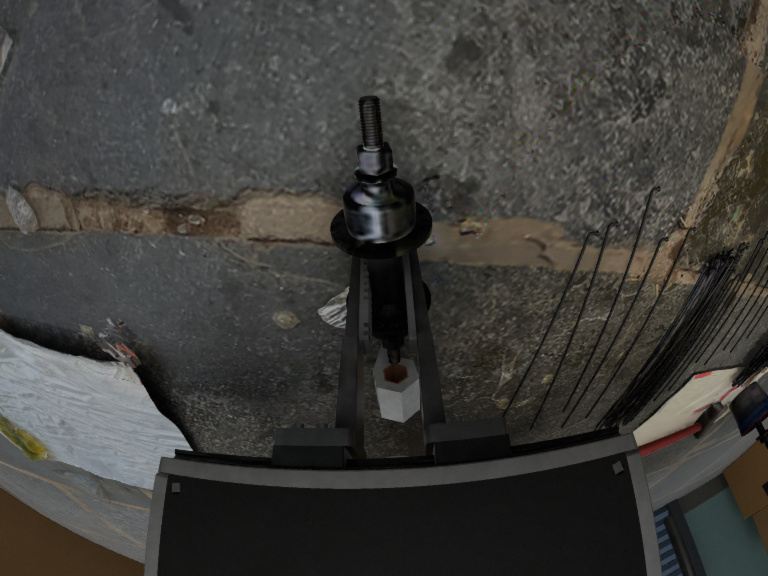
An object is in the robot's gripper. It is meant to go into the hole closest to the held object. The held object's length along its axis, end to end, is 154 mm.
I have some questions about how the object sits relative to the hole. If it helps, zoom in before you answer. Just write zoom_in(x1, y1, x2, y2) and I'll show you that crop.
zoom_in(340, 270, 460, 390)
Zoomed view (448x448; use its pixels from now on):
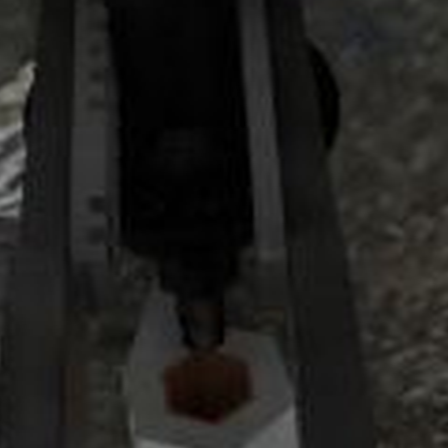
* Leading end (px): x=203, y=337

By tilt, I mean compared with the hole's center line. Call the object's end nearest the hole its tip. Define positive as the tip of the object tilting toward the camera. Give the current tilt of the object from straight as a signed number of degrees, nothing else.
-6

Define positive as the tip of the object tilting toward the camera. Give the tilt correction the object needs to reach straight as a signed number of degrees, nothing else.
6
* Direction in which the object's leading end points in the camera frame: [0.08, 0.71, 0.70]
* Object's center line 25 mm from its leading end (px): x=194, y=244
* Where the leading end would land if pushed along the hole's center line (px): x=205, y=362
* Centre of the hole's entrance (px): x=207, y=386

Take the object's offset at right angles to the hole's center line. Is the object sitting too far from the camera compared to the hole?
Yes

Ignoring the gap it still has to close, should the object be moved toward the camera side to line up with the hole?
Yes
